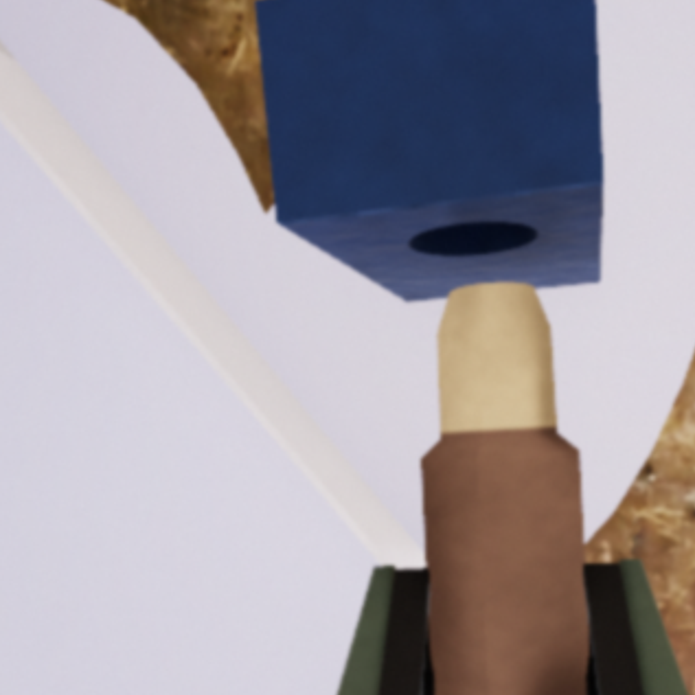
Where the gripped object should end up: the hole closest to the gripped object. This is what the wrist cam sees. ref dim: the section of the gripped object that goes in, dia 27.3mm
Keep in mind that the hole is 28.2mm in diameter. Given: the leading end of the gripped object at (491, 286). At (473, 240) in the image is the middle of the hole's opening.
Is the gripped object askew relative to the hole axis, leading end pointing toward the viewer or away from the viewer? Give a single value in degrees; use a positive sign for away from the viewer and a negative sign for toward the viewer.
1
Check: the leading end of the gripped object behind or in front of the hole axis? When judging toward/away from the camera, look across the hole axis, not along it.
in front
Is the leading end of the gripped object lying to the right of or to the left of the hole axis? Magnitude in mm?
3.3 mm right
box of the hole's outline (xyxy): [408, 221, 538, 256]
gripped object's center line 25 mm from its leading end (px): (497, 407)
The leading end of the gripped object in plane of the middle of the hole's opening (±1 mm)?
no
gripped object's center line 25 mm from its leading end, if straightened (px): (499, 407)
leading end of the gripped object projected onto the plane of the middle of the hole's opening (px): (487, 228)
